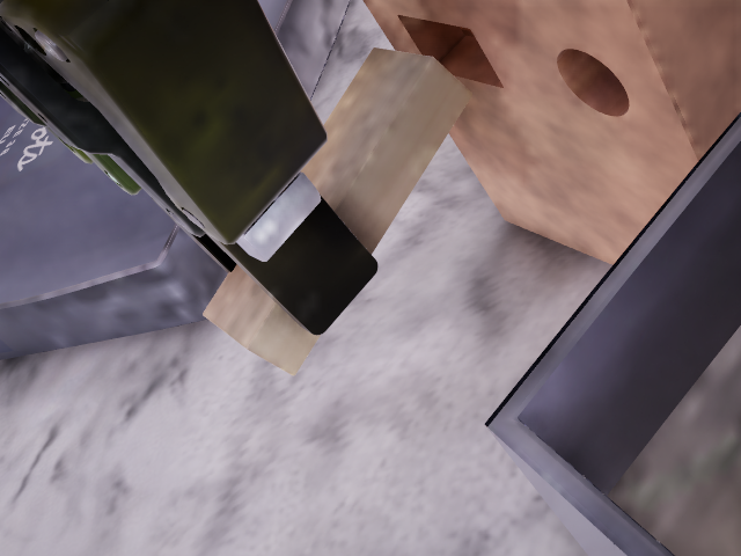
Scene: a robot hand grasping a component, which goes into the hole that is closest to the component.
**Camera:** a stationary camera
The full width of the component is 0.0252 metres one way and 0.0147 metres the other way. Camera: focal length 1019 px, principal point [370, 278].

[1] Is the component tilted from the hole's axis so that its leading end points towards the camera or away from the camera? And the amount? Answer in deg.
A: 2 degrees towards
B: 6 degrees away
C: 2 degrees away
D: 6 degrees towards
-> D
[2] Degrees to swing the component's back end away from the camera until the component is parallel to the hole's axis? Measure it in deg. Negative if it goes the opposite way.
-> -6
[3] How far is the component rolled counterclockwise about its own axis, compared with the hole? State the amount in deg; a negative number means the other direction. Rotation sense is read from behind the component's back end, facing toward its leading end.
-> 4
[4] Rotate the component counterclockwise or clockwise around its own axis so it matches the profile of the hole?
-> clockwise
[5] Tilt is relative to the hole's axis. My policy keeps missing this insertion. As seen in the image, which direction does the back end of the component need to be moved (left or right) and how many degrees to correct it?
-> Left, 11 degrees
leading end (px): [422, 69]
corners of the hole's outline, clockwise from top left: [396, 14], [470, 28], [504, 88], [431, 69]
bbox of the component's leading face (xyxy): [373, 46, 474, 94]
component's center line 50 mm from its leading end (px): [306, 251]
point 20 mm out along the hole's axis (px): [392, 109]
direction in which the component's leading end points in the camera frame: [0.53, -0.84, 0.06]
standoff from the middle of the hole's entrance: 8.4 mm
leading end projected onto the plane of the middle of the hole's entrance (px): [446, 45]
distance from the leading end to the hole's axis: 1.8 mm
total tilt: 13 degrees
